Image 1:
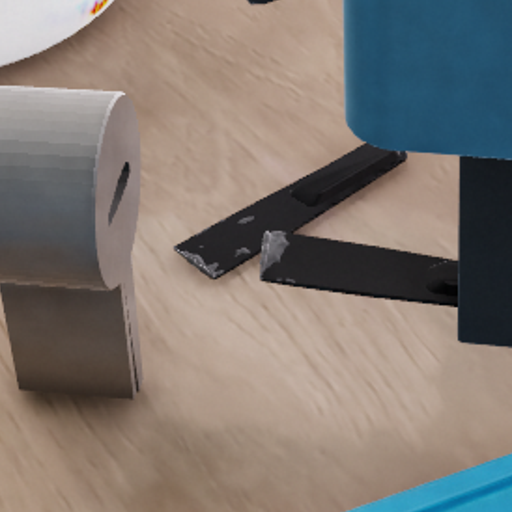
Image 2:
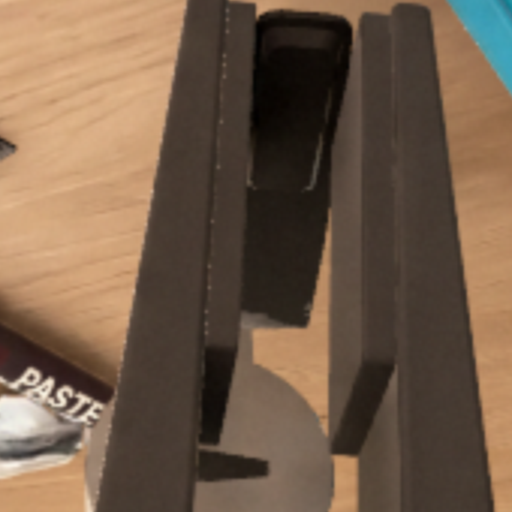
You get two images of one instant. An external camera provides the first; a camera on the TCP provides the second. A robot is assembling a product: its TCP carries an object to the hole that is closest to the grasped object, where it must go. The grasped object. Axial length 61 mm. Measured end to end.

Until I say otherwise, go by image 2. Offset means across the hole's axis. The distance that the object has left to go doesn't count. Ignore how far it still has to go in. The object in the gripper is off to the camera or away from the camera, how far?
Away from the camera, 10.1 mm.
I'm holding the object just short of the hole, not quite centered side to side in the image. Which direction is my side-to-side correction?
Leftward.
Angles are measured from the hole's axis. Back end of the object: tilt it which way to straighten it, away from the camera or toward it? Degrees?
Toward the camera, 5°
